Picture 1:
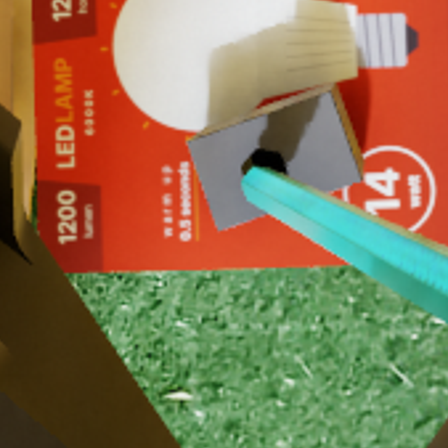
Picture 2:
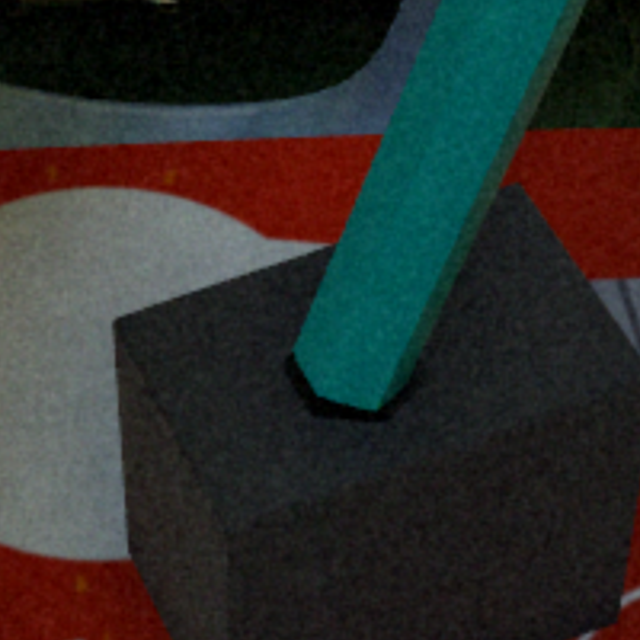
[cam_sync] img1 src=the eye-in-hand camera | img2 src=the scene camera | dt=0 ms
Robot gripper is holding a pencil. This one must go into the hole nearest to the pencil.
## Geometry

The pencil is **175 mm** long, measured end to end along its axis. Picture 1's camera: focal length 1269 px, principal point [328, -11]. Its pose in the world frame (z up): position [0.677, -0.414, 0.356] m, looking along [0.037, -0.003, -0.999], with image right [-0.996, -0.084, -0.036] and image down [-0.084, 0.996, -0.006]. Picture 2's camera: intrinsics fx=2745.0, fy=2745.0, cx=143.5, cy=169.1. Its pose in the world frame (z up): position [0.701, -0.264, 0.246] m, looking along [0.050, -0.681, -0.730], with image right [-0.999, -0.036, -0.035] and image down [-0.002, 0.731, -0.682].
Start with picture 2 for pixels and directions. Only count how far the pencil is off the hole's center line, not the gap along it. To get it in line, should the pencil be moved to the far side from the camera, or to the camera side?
To the far side from the camera, 2.3 mm.
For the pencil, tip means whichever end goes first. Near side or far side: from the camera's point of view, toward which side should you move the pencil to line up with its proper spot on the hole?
Far side
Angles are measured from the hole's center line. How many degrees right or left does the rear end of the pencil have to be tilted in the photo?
16° left.
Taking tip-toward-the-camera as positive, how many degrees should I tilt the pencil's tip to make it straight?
-5 degrees
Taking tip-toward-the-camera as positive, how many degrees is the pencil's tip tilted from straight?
5 degrees
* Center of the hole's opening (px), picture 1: [264, 171]
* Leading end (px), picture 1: [259, 184]
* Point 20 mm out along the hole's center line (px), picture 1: [255, 186]
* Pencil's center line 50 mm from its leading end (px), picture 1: [319, 215]
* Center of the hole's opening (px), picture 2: [355, 369]
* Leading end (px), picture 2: [347, 371]
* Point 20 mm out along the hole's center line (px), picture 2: [362, 161]
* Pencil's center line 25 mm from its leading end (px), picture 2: [472, 92]
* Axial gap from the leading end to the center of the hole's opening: 2.6 mm
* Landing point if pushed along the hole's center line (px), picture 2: [346, 396]
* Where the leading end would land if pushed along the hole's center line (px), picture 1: [260, 182]
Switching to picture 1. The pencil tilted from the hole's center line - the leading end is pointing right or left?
Left
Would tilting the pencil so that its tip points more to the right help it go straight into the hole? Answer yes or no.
yes
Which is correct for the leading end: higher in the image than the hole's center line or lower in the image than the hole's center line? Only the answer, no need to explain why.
Lower
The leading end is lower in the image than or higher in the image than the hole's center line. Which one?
Lower
